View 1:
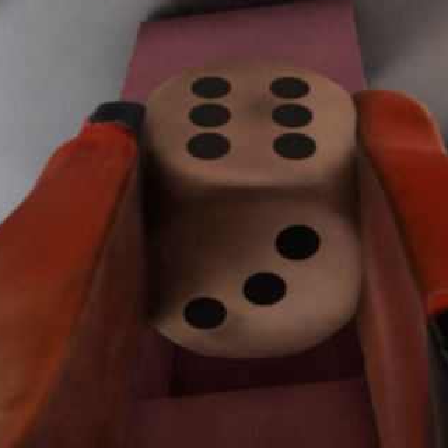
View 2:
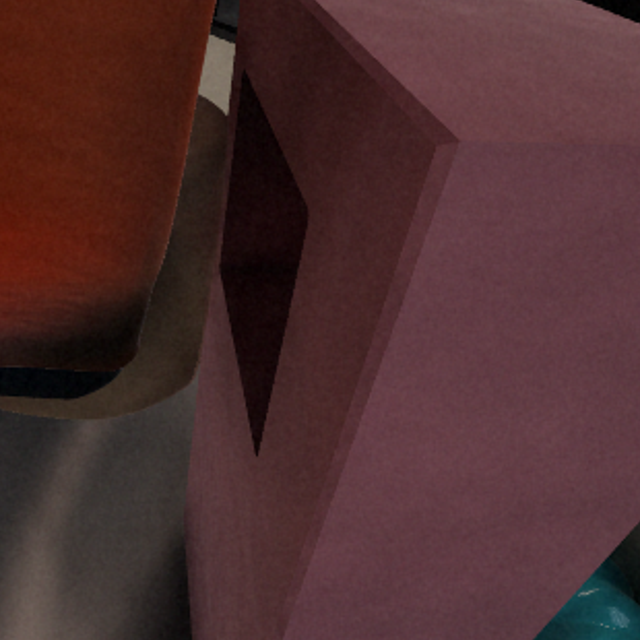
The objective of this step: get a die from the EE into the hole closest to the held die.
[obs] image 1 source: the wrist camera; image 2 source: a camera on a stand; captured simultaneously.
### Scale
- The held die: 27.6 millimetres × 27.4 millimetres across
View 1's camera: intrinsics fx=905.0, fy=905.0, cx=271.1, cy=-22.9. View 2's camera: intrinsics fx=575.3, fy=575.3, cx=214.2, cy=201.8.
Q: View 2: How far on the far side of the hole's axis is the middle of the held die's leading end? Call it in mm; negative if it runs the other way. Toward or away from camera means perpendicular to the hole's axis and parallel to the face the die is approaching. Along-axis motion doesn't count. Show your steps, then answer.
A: View 2: leading end at (212, 246), hole at (249, 249)
View 1: leading end at (247, 281), hole at (249, 302)
Let g be the gap along the axis, d the offset away from view 2's camera, and s the offset downward in view 2
s ≈ -0.3 mm
In view 2 it looks 4.0 mm out along the axis: 0.98 g + 0.21 d = 4.0
In view 1 it looks 0.3 mm across the axis (right is positive): 0.88 d - 0.47 s = 0.3
Solving: g = 4.0 mm, d = 0.2 mm
Final answer: 0.2

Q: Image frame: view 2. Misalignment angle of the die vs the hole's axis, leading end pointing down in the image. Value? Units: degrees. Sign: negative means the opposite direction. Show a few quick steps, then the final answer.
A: Leading end at (212, 246)
10 mm back along its center line: (120, 234)
If it were straight, that would be at (118, 246)
The difference has a component of 12.2 px up in the image
At about 9.44 px/mm, that's 12.2 / 9.44 = 1.3 mm
Its tail end leans asin(1.3 / 10) = 7° that way, so its leading end points down in the image
Final answer: 7

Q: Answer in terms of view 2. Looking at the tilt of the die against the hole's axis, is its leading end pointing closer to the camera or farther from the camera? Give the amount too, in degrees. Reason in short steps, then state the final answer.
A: If it were straight, the die would be seen about 82° from end-on
It's seen about 88° from end-on
Its tail end leans 88 - 82 = 6° farther from the camera, so its leading end points closer to the camera
Final answer: closer, 6 degrees

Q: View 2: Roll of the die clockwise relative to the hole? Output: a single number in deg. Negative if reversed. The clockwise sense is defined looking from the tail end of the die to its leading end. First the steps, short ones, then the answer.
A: Across its leading end, its midline runs from (198, 338) to (230, 130)
Matched to the hole, that would run from (198, 336) to (230, 132)
So it's rolled about 1° counterclockwise
Final answer: -1
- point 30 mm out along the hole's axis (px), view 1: (215, 129)
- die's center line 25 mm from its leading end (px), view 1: (250, 138)
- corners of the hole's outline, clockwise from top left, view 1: (157, 241), (346, 220), (365, 377), (131, 401)
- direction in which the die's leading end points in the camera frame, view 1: [-0.03, 0.89, 0.45]
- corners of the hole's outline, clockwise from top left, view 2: (243, 65), (310, 213), (256, 461), (219, 267)
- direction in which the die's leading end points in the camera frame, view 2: [0.99, 0.13, 0.03]
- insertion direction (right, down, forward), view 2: [0.99, 0.01, 0.15]
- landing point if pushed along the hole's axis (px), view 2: (249, 246)
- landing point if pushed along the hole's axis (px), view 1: (251, 302)

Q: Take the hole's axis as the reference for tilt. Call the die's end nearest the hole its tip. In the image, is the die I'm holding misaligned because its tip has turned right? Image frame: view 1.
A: No
